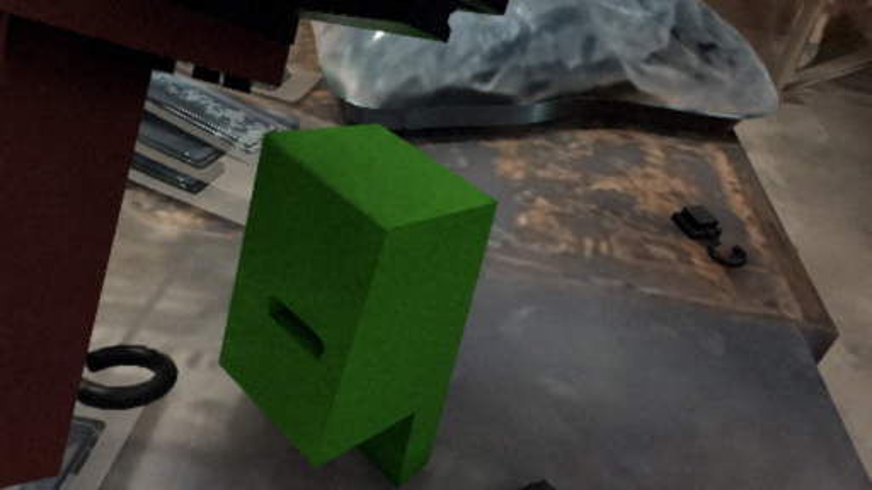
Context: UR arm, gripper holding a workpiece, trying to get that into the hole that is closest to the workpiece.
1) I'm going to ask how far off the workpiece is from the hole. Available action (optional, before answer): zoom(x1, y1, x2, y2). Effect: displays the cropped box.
zoom(0, 50, 440, 490)
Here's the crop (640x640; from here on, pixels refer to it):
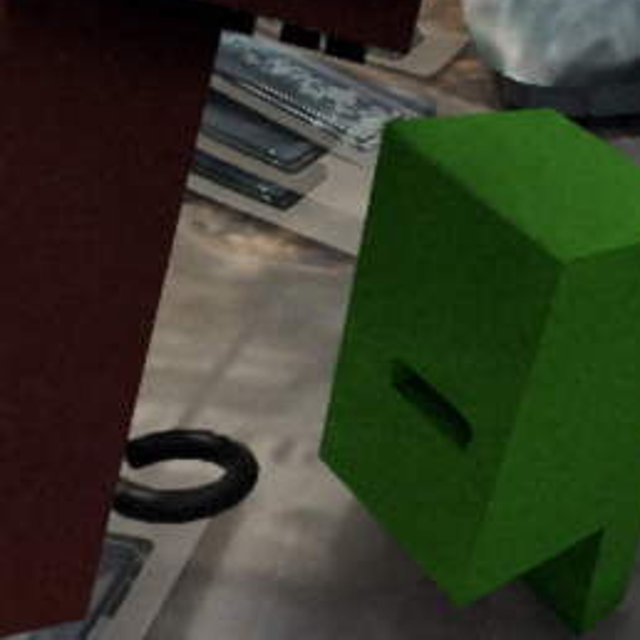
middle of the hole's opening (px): [429, 402]
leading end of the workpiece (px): [250, 452]
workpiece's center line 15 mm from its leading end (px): [141, 484]
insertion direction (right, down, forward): [0.64, -0.19, 0.75]
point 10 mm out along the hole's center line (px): [377, 421]
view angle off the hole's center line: 55°
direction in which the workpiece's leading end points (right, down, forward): [0.65, -0.15, 0.75]
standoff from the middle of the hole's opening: 29.1 mm
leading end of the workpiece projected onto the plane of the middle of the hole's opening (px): [416, 395]

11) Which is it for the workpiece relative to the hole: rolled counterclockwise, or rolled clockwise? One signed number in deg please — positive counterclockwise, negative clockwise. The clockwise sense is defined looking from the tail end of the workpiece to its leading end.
13

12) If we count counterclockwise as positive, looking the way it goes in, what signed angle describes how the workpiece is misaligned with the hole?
13°

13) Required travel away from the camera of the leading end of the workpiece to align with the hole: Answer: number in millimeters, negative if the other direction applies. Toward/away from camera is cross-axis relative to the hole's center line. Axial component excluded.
-2.7

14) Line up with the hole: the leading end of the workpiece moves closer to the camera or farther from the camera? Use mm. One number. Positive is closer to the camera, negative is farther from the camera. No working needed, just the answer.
2.7

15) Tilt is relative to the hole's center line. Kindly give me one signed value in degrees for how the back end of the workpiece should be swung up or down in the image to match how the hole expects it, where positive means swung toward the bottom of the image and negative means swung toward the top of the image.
+2°

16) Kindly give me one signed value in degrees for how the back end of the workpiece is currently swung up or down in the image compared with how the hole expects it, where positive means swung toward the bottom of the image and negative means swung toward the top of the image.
-2°

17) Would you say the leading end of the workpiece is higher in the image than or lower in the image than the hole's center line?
higher

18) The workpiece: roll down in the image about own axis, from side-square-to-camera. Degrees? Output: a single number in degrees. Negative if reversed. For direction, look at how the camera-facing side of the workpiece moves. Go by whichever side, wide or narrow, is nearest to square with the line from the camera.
34
